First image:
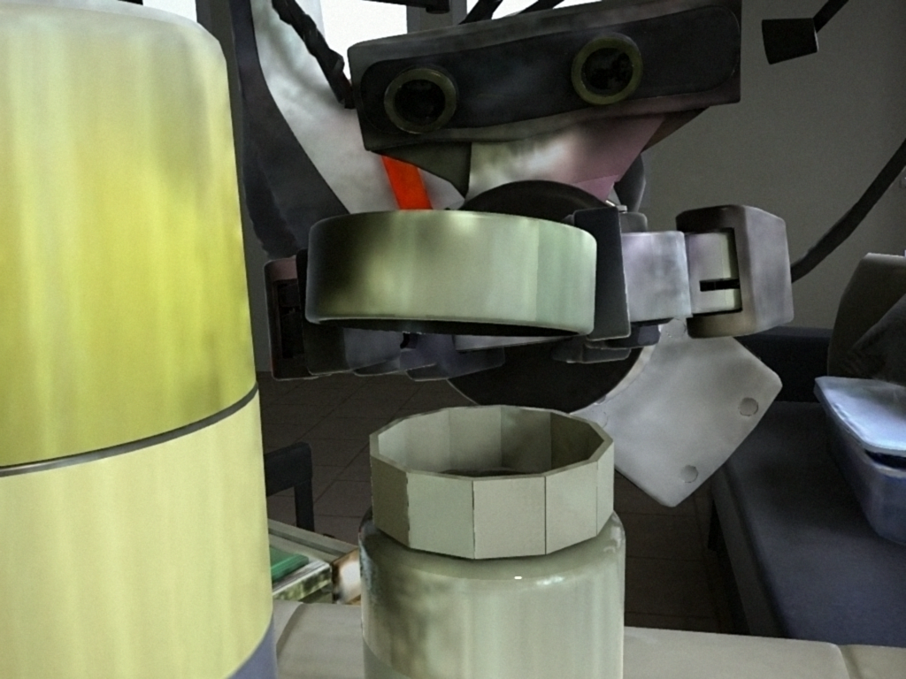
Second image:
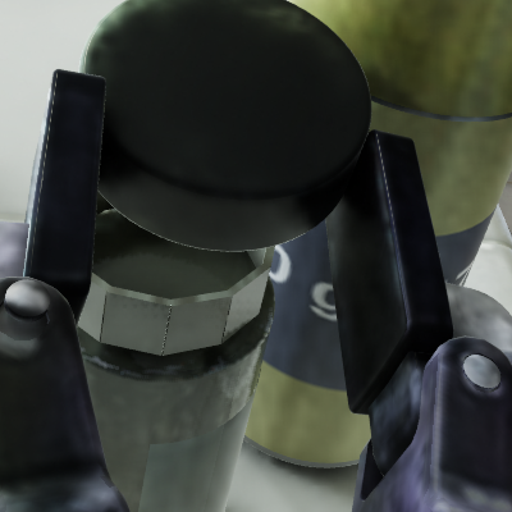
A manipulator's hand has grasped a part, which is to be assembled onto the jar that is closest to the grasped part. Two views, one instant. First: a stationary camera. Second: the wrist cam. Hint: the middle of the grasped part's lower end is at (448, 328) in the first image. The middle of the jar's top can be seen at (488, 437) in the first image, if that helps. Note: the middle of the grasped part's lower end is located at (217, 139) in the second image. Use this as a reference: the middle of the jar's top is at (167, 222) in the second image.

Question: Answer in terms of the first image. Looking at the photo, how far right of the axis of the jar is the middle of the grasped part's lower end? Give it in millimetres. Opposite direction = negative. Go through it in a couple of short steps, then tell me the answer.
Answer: Bottom at (448, 328), jar at (488, 437)
Gap along the axis ≈ 17.6 mm
Pushed straight on, it lands at (451, 438)
Its miss has a component of 36.5 px left
Scale that way ≈ 6.34 px/mm
Offset = 36.5 / 6.34 = 5.8 mm
Answer: -5.8
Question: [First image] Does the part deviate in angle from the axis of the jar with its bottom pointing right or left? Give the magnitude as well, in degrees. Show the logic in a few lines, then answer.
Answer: Bottom at (448, 328)
10 mm back along its center line: (451, 264)
If it were straight, that would be at (446, 263)
The difference has a component of 4.4 px right
At about 6.53 px/mm, that's 4.4 / 6.53 = 0.7 mm
Its back end leans asin(0.7 / 10) = 4° that way, so its bottom points left
Answer: left, 4°
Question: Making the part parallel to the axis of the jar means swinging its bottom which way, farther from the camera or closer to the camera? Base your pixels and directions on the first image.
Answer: farther
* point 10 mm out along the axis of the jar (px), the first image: (486, 376)
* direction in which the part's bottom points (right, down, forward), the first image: [-0.05, 1.00, -0.04]
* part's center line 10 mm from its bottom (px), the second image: (226, 98)
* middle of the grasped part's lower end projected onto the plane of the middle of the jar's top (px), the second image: (201, 221)
